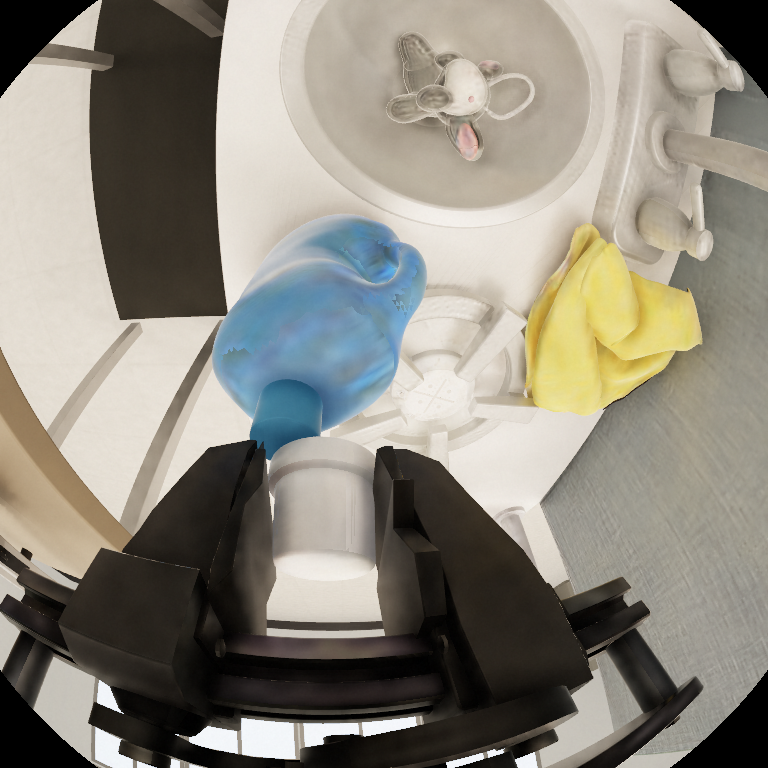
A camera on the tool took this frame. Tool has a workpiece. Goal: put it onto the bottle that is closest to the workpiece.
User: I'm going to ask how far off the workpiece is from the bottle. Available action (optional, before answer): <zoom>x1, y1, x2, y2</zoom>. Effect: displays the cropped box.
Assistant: <zoom>210, 320, 470, 580</zoom>
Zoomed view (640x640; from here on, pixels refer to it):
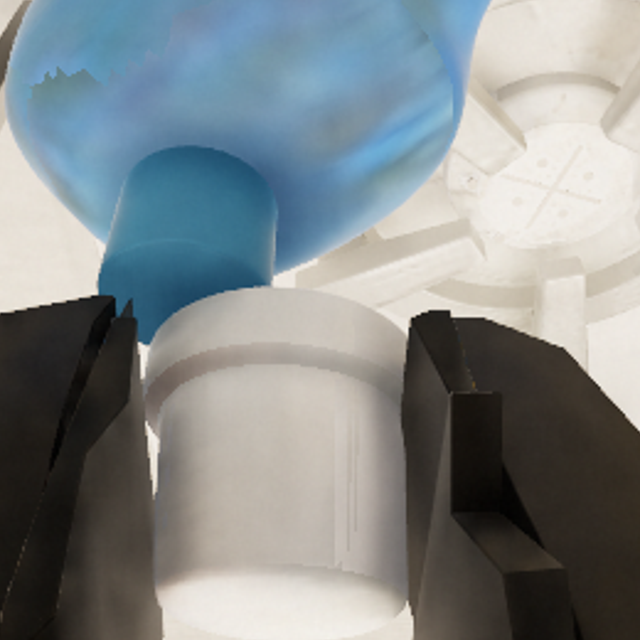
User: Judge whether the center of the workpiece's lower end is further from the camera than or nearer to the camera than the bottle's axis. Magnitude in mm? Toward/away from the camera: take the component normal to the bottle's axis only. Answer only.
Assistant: Further, 7.4 mm
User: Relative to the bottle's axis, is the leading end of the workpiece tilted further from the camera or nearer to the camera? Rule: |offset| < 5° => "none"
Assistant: none
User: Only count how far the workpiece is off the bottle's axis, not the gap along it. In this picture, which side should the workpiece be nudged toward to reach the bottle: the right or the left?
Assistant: It should be nudged toward the left.
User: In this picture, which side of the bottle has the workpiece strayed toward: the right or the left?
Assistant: It has strayed toward the right.
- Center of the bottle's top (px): [182, 304]
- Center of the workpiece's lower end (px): [284, 370]
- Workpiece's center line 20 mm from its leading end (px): [280, 572]
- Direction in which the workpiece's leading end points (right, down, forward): [-0.08, -0.65, 0.75]
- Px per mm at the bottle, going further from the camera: 7.4
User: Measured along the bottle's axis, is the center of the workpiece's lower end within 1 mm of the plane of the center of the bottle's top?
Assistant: Yes
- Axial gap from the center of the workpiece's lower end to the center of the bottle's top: 0.5 mm
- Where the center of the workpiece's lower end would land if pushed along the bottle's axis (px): [284, 366]
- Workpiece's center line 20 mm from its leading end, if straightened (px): [280, 569]
